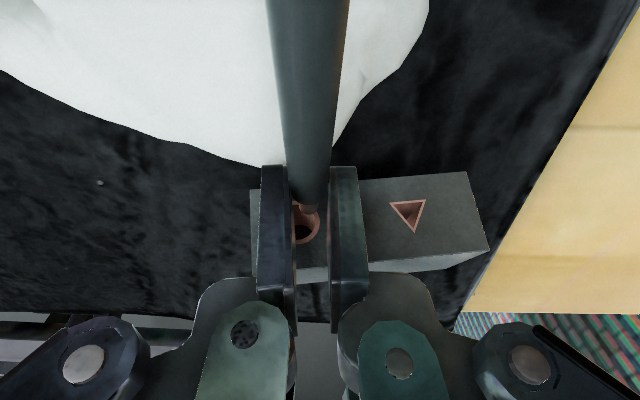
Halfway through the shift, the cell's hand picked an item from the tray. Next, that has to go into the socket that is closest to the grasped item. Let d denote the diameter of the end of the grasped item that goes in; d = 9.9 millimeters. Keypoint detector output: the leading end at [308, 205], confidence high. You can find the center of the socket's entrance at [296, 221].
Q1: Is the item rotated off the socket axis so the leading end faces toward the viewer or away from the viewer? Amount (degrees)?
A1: toward, 1.0°

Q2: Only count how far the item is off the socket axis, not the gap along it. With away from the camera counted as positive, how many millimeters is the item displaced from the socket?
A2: 4.8 mm
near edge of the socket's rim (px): [297, 239]
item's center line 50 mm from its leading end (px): [308, 93]
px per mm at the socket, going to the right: 3.3
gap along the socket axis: 0.6 mm
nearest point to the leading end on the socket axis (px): [296, 221]
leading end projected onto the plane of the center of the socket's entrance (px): [308, 206]
